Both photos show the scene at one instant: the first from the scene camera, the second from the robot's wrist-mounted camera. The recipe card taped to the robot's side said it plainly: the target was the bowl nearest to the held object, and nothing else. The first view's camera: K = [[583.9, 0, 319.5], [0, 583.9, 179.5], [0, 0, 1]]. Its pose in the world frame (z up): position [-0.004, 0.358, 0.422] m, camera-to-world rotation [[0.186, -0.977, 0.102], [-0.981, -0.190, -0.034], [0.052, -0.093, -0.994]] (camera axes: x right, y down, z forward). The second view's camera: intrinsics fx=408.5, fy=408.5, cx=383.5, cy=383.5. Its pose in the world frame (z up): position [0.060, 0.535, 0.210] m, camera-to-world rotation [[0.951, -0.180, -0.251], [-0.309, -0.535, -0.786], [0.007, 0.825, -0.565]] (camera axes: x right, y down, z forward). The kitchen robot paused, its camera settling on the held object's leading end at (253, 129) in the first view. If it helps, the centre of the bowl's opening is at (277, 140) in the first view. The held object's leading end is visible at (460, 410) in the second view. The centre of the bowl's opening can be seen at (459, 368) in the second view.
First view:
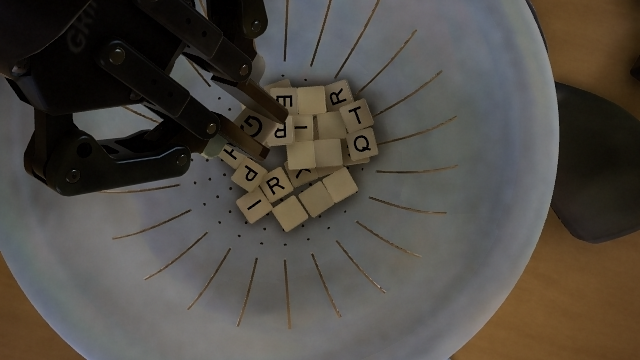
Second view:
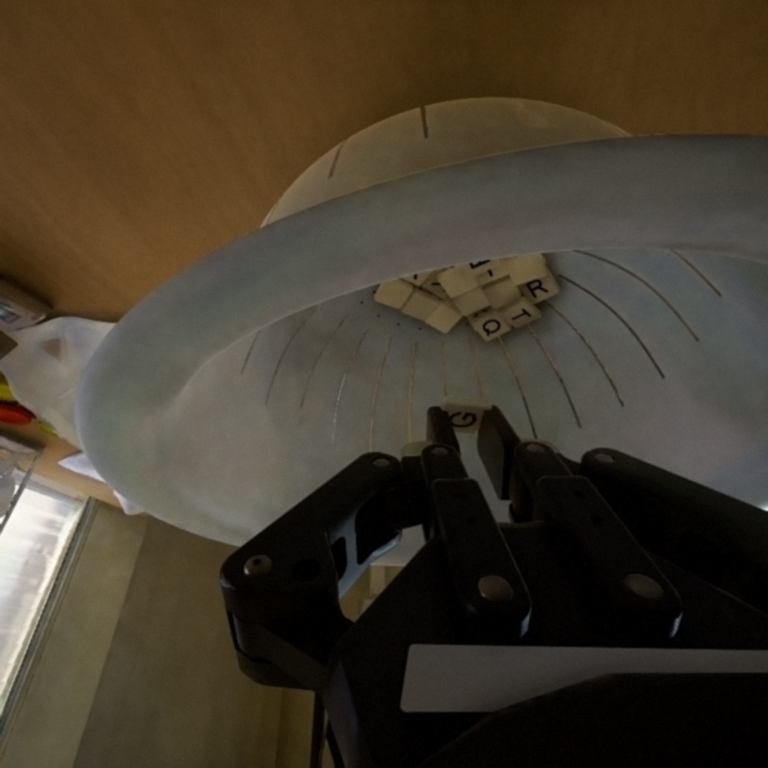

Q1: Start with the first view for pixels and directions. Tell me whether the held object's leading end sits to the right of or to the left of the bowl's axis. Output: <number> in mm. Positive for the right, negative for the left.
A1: -11.7
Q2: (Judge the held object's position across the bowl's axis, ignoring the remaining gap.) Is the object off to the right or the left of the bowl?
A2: It's off to the left.
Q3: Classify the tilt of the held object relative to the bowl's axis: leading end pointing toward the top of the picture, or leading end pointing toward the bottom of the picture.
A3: Down
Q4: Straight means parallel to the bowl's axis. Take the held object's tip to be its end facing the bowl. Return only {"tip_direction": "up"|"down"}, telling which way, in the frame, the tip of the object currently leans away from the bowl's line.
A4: {"tip_direction": "down"}
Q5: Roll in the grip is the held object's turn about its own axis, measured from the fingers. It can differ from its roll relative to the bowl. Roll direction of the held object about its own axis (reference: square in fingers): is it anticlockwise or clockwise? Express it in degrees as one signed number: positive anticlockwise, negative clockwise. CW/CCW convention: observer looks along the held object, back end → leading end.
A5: -12
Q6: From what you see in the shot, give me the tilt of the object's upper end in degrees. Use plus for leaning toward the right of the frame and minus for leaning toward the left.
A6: -5°
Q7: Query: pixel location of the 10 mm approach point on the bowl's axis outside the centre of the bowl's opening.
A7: (276, 138)
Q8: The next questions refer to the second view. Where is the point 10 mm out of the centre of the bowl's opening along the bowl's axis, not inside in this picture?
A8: (462, 385)
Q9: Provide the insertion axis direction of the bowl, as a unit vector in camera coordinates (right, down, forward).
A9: [-0.01, -0.83, 0.56]
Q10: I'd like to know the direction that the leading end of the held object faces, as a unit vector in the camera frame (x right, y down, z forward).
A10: [-0.01, -0.76, 0.65]
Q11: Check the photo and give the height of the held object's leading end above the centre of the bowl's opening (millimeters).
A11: 29.9 mm
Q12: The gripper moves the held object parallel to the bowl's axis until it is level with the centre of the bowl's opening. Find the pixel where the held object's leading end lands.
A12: (453, 354)
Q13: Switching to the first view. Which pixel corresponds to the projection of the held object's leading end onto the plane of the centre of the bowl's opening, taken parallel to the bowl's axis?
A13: (256, 139)
